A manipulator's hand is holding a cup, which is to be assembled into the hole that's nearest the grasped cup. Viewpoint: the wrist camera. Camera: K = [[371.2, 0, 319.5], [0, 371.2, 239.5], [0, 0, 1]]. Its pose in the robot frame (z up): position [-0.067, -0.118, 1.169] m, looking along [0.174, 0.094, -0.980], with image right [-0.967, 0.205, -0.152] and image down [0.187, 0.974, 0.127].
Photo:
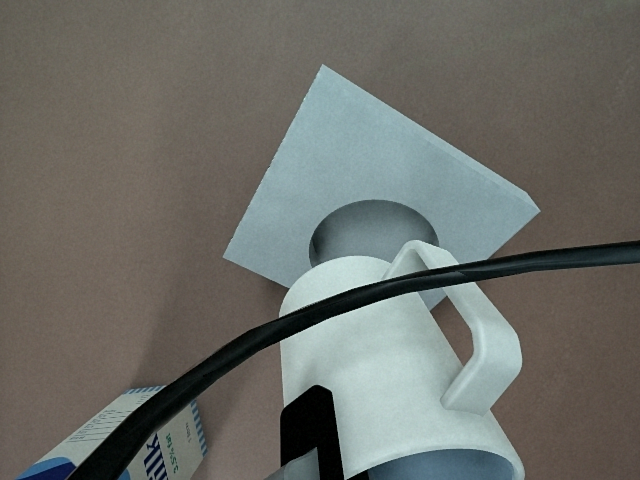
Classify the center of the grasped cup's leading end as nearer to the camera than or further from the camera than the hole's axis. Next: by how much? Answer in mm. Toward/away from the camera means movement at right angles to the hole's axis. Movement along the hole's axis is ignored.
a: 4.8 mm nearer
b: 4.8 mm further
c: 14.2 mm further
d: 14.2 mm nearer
c
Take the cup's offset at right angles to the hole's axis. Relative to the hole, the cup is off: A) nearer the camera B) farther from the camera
B
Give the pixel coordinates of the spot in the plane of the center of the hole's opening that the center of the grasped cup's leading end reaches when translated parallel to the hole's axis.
(348, 273)
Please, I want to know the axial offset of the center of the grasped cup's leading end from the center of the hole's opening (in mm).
32.9
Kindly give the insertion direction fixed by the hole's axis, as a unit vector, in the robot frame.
[-0.05, -0.47, -0.88]
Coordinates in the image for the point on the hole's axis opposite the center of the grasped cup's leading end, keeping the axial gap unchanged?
(374, 292)
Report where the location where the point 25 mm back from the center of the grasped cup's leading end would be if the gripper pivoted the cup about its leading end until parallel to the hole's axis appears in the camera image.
(346, 345)
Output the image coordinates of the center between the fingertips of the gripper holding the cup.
(317, 403)
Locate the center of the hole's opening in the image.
(372, 256)
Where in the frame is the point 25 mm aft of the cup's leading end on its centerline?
(357, 343)
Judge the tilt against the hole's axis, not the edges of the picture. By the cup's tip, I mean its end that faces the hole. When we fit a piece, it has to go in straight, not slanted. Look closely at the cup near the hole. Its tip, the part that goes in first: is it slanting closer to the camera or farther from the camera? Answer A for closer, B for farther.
B
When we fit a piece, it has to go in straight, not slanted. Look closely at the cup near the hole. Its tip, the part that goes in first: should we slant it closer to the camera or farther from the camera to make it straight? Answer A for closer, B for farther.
A
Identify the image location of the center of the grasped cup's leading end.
(347, 310)
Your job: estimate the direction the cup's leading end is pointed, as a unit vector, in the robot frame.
[0.20, -0.45, -0.87]
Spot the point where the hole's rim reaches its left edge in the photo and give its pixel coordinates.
(308, 255)
